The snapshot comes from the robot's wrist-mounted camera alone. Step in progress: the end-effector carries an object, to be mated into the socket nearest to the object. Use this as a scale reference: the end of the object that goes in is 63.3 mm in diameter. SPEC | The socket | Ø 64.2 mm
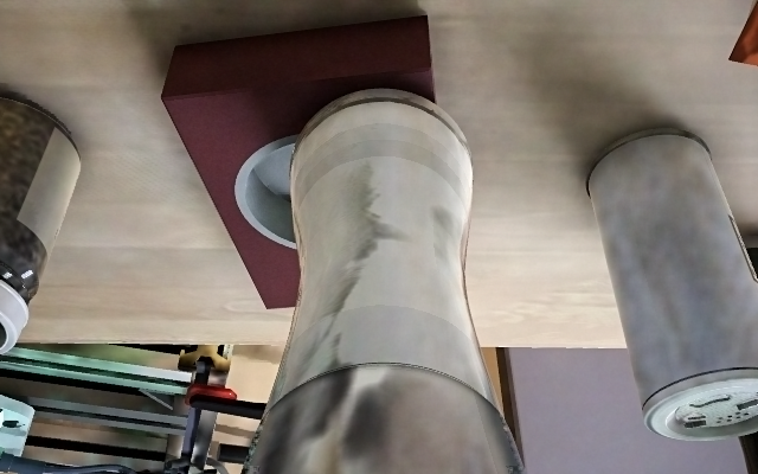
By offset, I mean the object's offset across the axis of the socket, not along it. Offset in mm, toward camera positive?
28.1 mm
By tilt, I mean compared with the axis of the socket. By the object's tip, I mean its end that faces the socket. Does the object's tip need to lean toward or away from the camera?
It needs to lean toward the camera.
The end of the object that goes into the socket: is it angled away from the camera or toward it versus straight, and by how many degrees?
Away from the camera, 23°
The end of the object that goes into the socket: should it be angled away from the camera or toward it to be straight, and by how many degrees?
Toward the camera, 23°
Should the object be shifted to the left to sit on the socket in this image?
Yes
